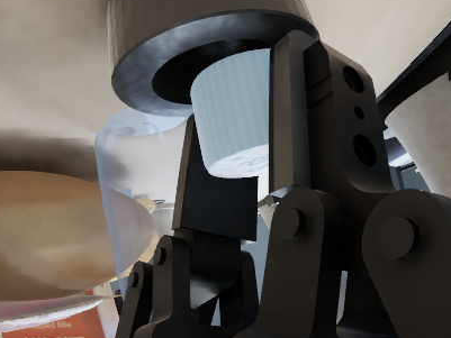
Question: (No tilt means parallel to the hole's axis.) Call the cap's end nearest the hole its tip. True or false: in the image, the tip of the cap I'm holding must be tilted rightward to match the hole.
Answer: False
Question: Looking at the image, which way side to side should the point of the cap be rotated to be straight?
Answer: Left
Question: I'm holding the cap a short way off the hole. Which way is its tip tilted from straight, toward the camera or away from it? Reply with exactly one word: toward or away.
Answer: away
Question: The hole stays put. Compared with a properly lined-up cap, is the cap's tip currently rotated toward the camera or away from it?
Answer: The tip is rotated 2.6° away from the camera.
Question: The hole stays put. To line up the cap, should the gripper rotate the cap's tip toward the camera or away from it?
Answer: Rotate the tip 2.6° toward the camera.
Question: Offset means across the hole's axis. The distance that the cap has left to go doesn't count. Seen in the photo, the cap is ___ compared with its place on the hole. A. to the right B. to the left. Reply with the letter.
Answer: A
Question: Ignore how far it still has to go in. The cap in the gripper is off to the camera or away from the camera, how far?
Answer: Away from the camera, 2.1 mm.
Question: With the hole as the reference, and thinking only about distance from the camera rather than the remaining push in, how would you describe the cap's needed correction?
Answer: Closer to the camera
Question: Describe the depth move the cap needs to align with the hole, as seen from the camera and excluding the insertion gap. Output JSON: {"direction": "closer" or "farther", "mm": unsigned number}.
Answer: {"direction": "closer", "mm": 2.1}
